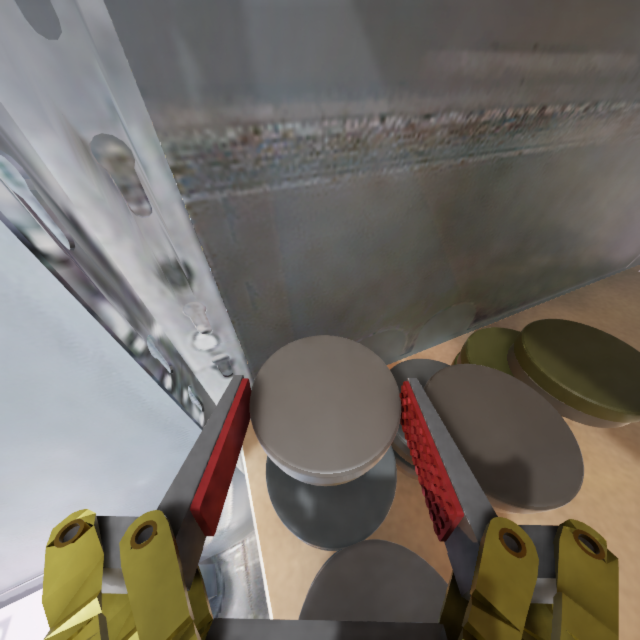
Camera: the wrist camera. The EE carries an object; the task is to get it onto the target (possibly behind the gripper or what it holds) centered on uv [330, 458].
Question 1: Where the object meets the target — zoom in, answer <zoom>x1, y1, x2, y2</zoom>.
<zoom>160, 250, 550, 640</zoom>
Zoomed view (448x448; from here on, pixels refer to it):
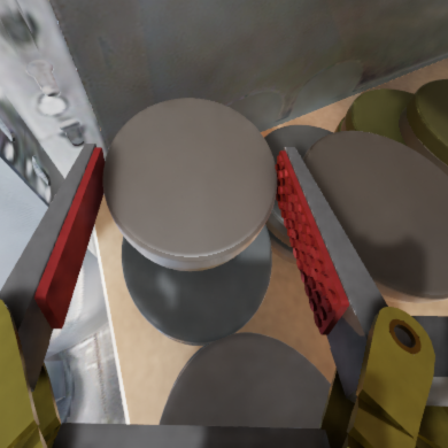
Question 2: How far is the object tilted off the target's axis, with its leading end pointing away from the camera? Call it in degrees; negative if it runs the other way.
0
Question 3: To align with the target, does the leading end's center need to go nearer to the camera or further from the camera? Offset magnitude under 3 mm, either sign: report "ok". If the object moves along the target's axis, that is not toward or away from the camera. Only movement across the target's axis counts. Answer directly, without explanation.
Nearer
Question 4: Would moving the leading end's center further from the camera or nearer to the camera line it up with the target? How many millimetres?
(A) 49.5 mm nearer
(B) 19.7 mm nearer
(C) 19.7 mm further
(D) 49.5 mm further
B
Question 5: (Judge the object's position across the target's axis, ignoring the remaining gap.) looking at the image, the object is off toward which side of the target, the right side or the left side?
the left side
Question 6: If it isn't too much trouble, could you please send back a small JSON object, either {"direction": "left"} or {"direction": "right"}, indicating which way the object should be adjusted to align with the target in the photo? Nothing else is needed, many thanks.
{"direction": "right"}
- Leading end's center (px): (188, 184)
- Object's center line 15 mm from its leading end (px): (189, 170)
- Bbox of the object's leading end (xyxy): [115, 125, 263, 271]
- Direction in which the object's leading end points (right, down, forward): [0.00, 0.71, 0.70]
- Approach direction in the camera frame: [0.02, 0.71, 0.70]
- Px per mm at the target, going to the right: 1.9
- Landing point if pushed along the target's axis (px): (189, 201)
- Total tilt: 1°
